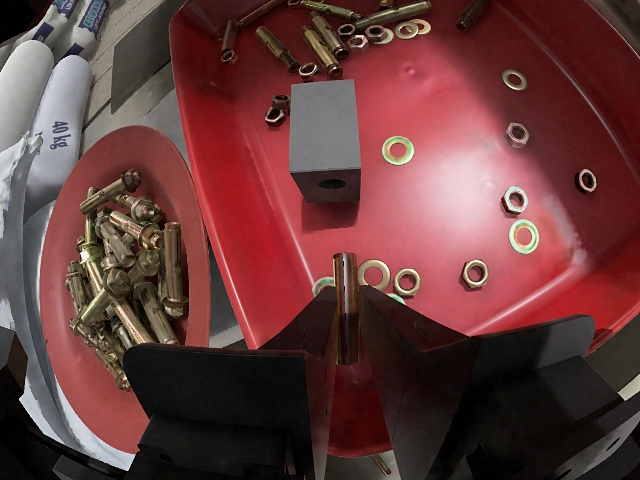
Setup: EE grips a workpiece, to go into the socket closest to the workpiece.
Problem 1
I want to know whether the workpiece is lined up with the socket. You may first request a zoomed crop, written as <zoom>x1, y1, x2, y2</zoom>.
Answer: <zoom>250, 130, 510, 390</zoom>
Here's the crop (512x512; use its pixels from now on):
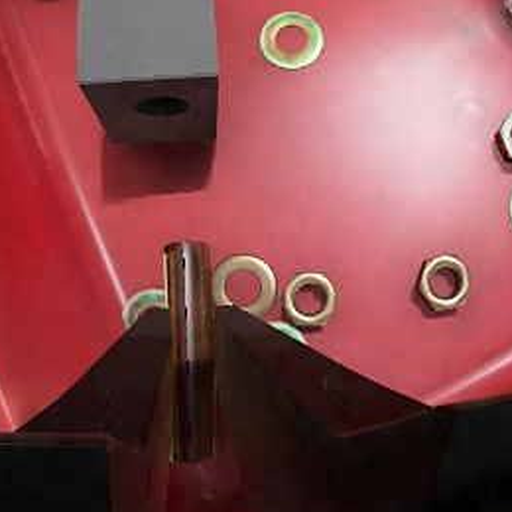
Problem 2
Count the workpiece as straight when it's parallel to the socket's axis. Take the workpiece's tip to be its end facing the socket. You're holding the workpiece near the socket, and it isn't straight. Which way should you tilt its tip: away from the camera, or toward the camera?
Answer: toward
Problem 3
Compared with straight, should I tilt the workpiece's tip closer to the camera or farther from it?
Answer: Closer to the camera.
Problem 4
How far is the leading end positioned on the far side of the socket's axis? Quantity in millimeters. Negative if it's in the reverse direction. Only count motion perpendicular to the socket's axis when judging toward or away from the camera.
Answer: 3.6
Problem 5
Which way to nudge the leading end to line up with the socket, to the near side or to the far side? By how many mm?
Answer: 3.6 mm to the near side
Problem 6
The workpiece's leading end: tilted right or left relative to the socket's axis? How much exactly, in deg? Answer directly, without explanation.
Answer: 1° left
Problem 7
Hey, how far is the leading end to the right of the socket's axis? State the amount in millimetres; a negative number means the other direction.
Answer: 4.0
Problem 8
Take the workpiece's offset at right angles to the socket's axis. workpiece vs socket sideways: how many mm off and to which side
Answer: 4.0 mm, right
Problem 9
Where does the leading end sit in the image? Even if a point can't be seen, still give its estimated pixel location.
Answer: (186, 246)
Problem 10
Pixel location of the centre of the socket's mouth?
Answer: (162, 107)
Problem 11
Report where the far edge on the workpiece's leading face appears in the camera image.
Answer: (185, 251)
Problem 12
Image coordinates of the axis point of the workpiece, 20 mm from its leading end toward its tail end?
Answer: (190, 345)
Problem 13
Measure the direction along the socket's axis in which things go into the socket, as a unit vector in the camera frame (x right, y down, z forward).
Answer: [-0.02, -0.99, 0.17]
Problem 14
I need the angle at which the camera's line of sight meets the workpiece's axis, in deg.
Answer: 77
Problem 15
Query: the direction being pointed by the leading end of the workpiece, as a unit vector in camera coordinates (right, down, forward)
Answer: [-0.02, -0.96, 0.28]
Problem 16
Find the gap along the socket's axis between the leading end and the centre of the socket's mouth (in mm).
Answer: 28.4
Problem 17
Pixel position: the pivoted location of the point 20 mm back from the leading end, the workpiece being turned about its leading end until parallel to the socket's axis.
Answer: (188, 345)
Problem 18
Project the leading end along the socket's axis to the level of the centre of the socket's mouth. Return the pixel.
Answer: (181, 112)
